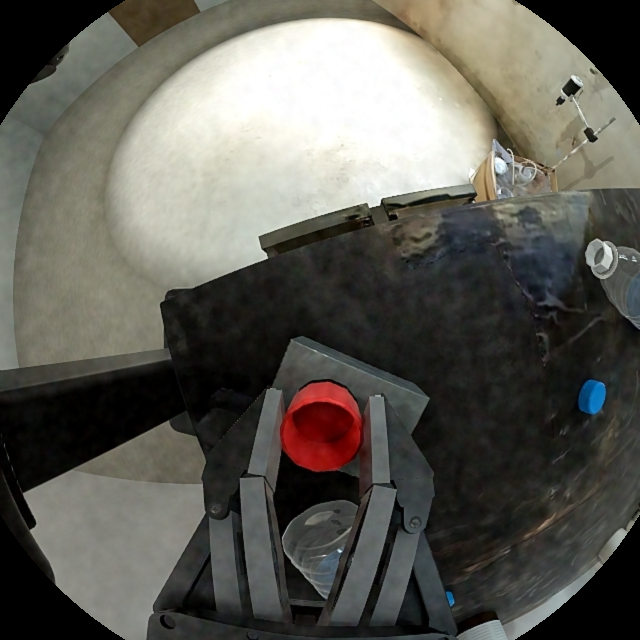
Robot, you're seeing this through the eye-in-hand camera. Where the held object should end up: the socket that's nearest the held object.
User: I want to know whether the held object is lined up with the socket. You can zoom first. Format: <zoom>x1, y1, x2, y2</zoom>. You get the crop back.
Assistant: <zoom>270, 360, 390, 480</zoom>
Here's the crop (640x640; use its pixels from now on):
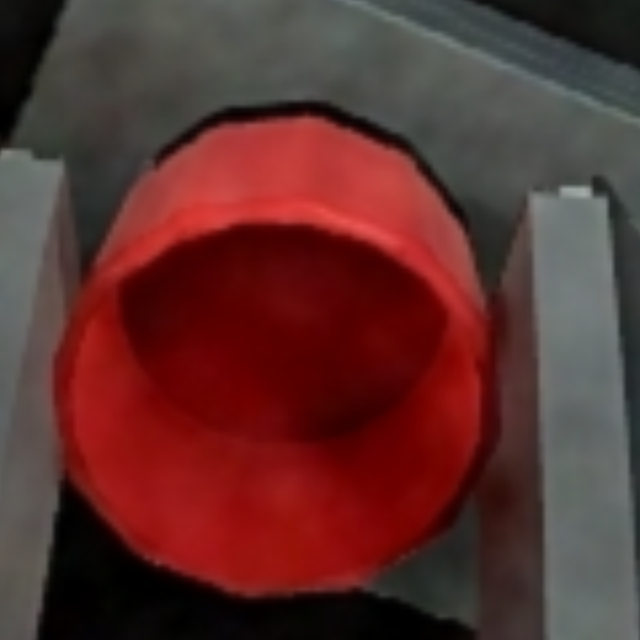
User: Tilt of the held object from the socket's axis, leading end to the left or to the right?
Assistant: left
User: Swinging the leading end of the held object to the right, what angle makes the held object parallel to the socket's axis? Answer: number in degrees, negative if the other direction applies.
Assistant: +4
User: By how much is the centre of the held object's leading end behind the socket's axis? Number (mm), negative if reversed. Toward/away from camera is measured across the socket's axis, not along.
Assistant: 0
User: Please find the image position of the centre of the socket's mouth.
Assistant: (289, 278)
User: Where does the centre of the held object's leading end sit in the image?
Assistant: (286, 289)
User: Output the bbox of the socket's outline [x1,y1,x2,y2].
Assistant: [105, 100, 475, 441]
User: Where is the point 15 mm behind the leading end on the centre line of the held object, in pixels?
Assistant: (282, 347)
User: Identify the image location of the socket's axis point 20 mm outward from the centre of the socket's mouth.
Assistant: (266, 356)
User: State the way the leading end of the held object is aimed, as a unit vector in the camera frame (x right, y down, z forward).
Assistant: [0.04, 0.02, 1.00]
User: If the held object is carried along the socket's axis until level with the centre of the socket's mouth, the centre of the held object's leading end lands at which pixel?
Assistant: (289, 279)
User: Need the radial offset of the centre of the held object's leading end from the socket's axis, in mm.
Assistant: 0
